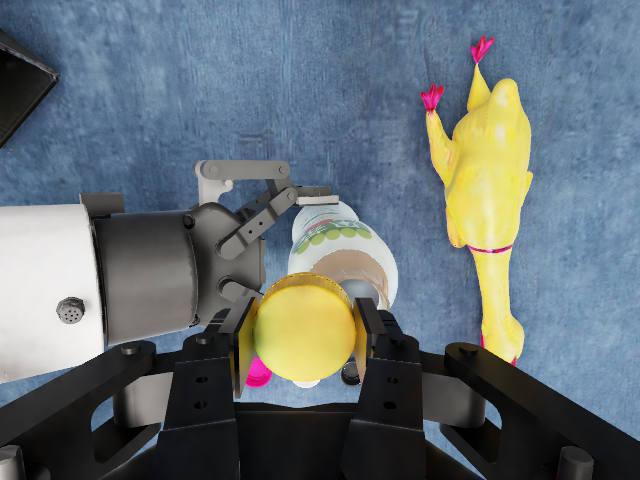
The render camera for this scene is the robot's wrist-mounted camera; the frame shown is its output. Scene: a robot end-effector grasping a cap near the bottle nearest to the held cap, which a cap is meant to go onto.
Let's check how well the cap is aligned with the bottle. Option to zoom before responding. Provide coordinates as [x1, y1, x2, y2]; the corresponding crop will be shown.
[120, 180, 380, 440]
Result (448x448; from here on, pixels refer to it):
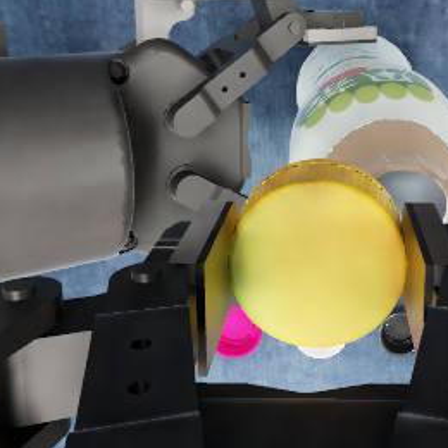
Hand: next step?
Swing the cap's tail end 3 deg right, pivoting on its leading end. Move the cap 20.8 mm right and 8.7 mm away from the camera. Then push it straight on.
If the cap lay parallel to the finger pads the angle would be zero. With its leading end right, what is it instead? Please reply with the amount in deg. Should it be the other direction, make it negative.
0
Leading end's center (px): (319, 237)
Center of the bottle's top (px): (402, 226)
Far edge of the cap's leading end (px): (339, 311)
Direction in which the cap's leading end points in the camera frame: [-0.01, -0.18, 0.98]
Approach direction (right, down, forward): [-0.07, -0.19, 0.98]
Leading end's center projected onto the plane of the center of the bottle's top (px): (318, 215)
